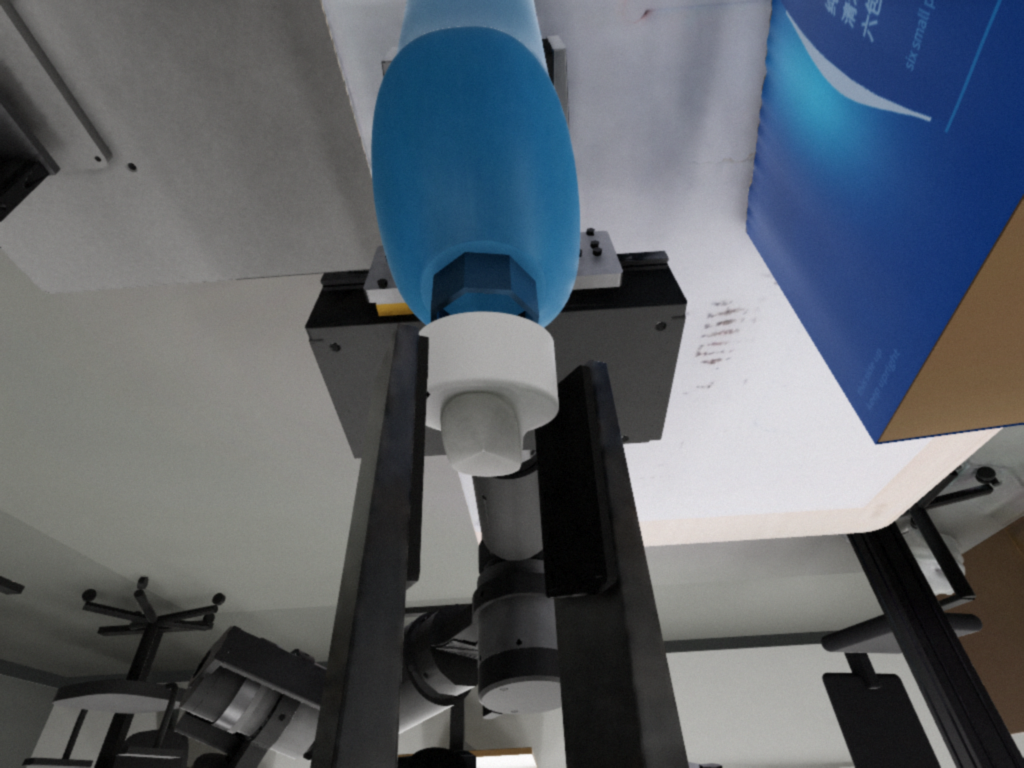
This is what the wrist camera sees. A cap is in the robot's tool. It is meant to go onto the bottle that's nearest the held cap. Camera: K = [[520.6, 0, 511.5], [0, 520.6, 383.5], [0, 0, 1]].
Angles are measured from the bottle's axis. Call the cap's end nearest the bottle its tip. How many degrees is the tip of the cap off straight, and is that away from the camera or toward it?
16°, toward the camera
